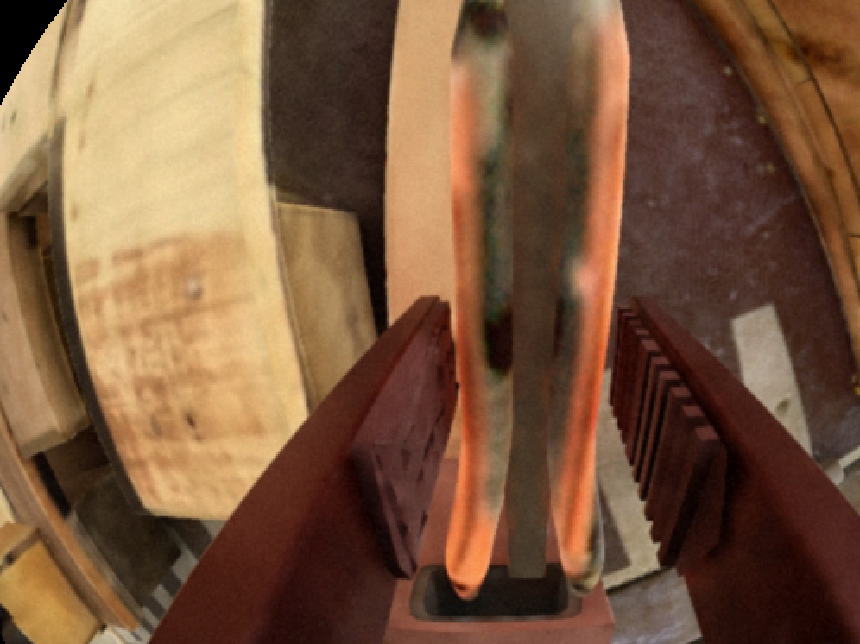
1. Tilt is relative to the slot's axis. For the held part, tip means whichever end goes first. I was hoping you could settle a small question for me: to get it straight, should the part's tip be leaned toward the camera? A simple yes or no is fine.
Yes
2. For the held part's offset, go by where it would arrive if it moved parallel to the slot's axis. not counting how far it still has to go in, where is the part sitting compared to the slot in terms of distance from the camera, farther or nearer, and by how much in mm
farther, 2.2 mm
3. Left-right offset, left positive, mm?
-8.1 mm
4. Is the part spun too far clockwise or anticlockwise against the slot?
clockwise
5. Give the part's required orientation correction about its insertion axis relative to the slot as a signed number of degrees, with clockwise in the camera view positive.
-2.3°
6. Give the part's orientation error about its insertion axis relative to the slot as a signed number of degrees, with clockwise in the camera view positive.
2.3°
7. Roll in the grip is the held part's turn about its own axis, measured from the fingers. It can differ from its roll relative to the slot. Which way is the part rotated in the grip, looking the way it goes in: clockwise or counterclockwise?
counterclockwise
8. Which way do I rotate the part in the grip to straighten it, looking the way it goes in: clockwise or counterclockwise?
clockwise
